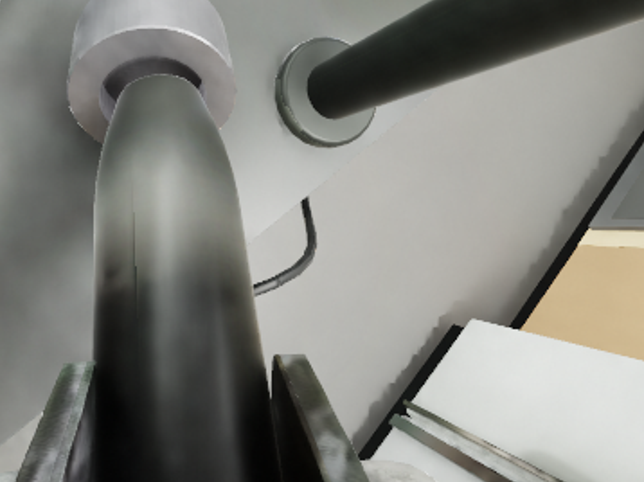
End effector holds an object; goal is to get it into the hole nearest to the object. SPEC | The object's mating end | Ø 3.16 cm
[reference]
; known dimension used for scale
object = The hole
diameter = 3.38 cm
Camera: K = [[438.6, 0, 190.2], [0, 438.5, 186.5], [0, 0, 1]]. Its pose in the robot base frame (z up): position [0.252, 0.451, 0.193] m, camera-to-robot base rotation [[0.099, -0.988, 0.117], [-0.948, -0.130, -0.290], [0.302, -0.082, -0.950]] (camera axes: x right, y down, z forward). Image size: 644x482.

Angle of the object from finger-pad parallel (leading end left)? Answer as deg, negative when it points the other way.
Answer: +3

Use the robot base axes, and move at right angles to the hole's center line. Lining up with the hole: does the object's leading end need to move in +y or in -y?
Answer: +y

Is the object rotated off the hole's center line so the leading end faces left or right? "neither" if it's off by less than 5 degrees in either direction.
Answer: neither

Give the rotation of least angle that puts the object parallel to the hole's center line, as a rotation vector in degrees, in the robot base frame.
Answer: [-2, 10, -4]

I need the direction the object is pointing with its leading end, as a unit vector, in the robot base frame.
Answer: [0.93, 0.07, -0.37]

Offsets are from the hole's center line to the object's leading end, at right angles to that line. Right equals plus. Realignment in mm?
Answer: -2.0 mm

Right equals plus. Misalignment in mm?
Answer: 2.0 mm

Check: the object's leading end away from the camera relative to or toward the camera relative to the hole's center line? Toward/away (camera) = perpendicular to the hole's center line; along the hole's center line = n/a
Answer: Toward

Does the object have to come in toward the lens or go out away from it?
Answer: out

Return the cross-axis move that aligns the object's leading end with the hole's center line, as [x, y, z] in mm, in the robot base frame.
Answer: [-2.0, 0.9, -3.2]

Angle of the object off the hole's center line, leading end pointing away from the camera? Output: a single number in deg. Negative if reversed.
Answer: -11
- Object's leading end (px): (159, 98)
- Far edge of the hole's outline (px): (155, 138)
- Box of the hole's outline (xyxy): [98, 56, 206, 138]
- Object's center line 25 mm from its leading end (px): (164, 170)
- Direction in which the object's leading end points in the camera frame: [-0.09, -0.89, 0.44]
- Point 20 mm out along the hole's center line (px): (155, 148)
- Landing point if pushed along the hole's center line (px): (159, 92)
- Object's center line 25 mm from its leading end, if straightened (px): (162, 160)
